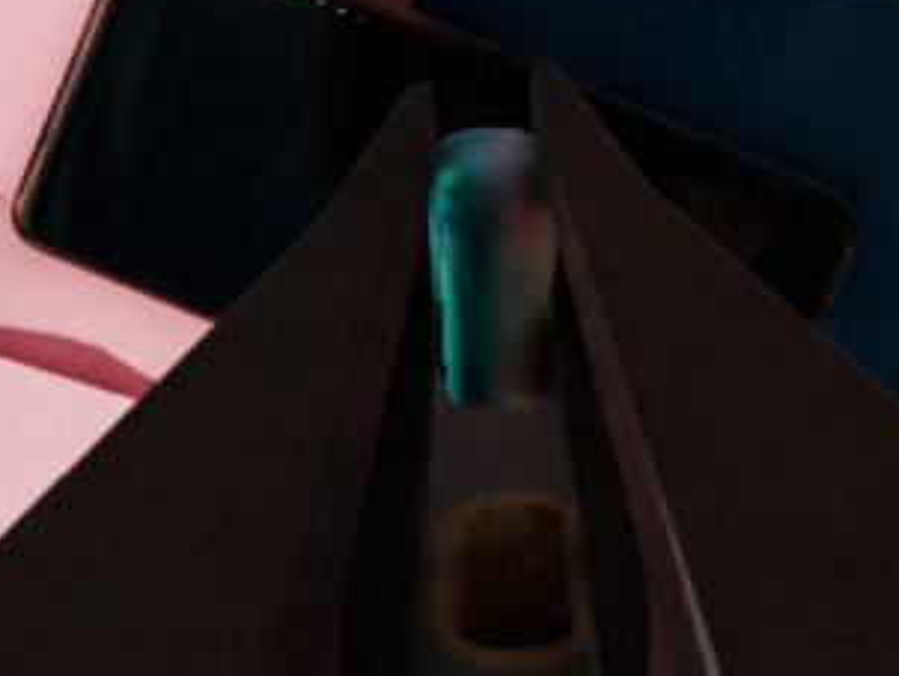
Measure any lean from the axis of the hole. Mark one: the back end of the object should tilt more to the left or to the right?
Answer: left

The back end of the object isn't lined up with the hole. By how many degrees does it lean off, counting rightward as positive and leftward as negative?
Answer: +3.0°

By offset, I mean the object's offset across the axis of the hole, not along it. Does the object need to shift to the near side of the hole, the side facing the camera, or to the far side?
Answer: near
